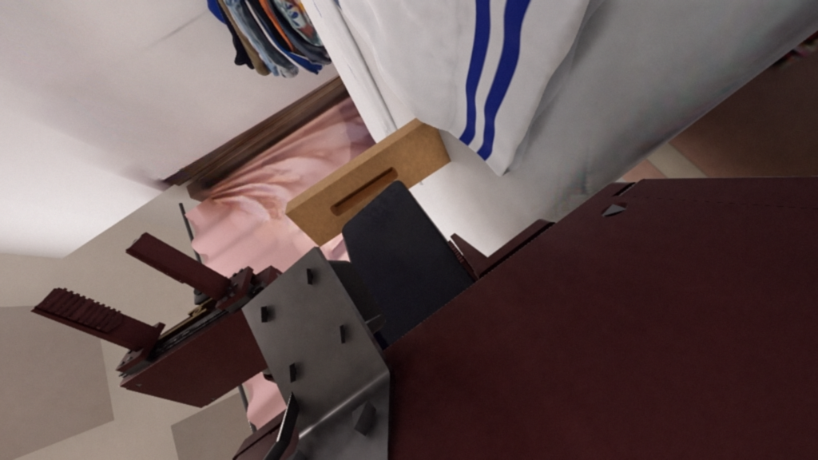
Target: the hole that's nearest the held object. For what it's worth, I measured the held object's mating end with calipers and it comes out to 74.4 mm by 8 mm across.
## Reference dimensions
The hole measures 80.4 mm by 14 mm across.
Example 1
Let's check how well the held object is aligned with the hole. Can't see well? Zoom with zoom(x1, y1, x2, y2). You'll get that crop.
zoom(210, 130, 470, 390)
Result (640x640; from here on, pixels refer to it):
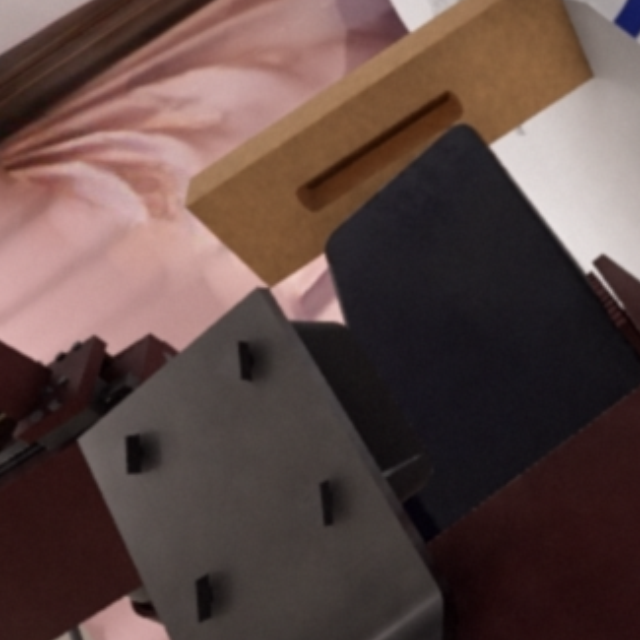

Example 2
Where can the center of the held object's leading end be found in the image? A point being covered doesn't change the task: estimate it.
(394, 184)

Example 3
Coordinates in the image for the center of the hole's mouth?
(380, 152)

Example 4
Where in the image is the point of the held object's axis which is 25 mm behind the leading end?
(413, 221)

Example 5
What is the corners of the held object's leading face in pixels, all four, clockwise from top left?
(325, 234), (454, 120), (465, 132), (338, 243)

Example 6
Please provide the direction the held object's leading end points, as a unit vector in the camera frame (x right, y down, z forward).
[-0.37, -0.60, 0.71]

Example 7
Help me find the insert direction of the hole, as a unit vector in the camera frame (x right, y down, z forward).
[-0.31, -0.50, 0.81]

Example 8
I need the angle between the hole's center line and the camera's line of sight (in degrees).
24

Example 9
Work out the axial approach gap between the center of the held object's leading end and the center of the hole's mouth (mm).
32.9

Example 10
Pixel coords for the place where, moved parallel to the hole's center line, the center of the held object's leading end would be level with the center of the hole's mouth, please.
(380, 151)

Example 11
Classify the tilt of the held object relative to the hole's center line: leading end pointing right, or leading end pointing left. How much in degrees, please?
1° left

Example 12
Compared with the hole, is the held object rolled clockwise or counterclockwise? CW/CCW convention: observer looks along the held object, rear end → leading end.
counterclockwise

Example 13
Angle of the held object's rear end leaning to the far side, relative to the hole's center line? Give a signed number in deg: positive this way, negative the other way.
9

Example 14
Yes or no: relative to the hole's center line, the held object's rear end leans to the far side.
yes
